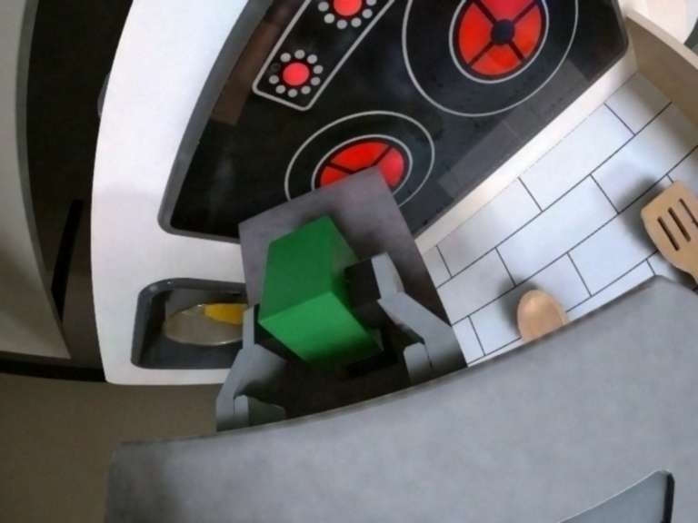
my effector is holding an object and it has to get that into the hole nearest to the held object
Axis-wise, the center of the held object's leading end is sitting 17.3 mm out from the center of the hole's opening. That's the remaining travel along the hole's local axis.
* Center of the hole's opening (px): (355, 332)
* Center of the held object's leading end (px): (347, 322)
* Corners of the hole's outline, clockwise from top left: (317, 303), (370, 283), (398, 362), (339, 382)
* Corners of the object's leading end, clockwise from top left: (318, 298), (370, 276), (384, 352), (320, 373)
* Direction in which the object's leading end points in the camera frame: [0.46, 0.64, 0.62]
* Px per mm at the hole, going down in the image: 2.2
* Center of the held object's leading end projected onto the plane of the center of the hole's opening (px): (357, 332)

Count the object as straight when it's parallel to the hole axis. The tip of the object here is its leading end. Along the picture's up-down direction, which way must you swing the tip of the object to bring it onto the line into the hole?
Upward

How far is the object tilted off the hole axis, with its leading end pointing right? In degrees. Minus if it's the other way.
+13

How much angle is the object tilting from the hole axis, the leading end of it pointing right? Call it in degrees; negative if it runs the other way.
+13

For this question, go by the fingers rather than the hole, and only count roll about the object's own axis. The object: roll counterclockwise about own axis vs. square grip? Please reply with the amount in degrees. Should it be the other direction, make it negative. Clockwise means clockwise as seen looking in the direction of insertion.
-1

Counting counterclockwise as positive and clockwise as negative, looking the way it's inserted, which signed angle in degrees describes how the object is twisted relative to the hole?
-4°

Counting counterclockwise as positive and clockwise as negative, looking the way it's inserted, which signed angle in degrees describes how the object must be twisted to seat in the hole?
4°

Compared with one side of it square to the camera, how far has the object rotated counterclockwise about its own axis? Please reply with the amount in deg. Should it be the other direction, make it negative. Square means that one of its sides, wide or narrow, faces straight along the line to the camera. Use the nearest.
-28
